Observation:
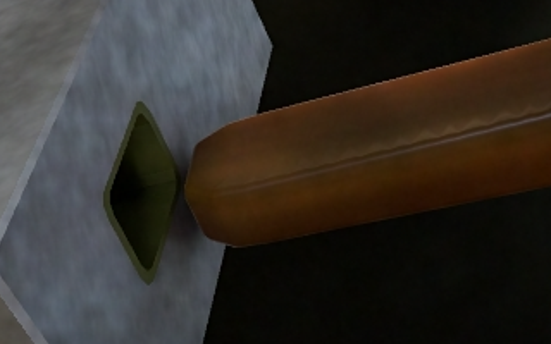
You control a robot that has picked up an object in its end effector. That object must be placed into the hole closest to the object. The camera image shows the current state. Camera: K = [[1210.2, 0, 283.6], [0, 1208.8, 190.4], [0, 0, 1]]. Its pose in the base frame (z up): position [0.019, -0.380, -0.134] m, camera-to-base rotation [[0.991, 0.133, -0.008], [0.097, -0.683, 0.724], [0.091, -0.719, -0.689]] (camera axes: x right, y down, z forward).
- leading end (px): [197, 191]
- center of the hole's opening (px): [144, 189]
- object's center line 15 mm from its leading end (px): [357, 156]
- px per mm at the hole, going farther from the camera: 5.2
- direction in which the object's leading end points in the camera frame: [-0.93, 0.20, 0.31]
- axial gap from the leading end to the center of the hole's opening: 0.0011 m
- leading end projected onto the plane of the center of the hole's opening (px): [187, 194]

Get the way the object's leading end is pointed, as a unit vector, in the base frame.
[-0.90, 0.00, -0.44]

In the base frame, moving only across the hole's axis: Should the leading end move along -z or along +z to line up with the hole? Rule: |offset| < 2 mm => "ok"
+z

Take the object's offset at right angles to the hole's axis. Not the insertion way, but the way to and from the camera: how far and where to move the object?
8.4 mm closer to the camera

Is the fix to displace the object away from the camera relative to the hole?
No

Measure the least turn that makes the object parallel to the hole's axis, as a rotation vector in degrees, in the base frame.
[0, -1, 0]

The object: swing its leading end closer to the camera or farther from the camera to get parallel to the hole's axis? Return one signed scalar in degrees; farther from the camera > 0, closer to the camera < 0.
0

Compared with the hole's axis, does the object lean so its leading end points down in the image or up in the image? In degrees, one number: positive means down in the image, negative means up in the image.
-1
